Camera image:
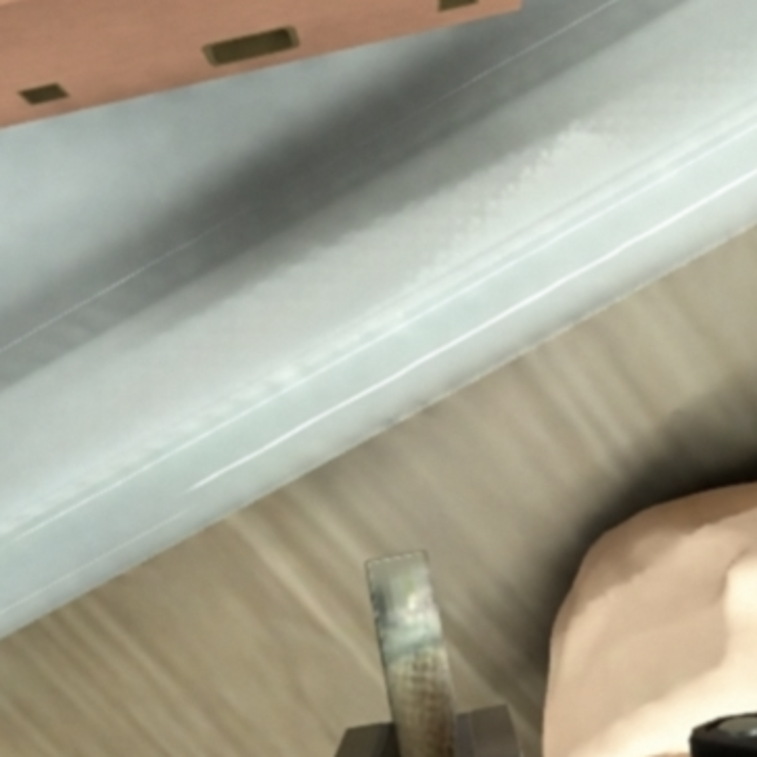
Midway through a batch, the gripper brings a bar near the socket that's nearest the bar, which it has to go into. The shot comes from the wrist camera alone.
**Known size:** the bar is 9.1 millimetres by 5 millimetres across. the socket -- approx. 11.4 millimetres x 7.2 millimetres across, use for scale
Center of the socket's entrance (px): [251, 46]
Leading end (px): [395, 555]
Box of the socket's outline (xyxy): [208, 27, 293, 64]
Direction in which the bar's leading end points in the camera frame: [-0.19, -0.97, 0.17]
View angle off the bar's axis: 85°
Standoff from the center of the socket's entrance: 75.9 mm
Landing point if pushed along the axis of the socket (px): [277, 46]
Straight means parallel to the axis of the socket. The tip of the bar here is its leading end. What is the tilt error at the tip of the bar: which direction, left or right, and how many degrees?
Right, 3°
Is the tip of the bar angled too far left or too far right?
Too far right
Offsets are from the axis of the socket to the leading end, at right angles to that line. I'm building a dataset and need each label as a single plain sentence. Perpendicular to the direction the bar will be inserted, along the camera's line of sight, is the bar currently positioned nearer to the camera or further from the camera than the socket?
It is positioned further from the camera.
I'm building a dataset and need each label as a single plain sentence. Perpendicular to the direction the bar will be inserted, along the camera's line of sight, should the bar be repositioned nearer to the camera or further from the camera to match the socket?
It should be repositioned nearer to the camera.
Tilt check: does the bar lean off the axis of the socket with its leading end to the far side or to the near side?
Far side
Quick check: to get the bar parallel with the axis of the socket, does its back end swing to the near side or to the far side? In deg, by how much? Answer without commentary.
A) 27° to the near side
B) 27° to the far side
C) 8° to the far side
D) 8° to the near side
C
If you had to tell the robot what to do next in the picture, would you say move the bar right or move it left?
I'd say move it left.
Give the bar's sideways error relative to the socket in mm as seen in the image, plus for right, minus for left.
+3.6 mm
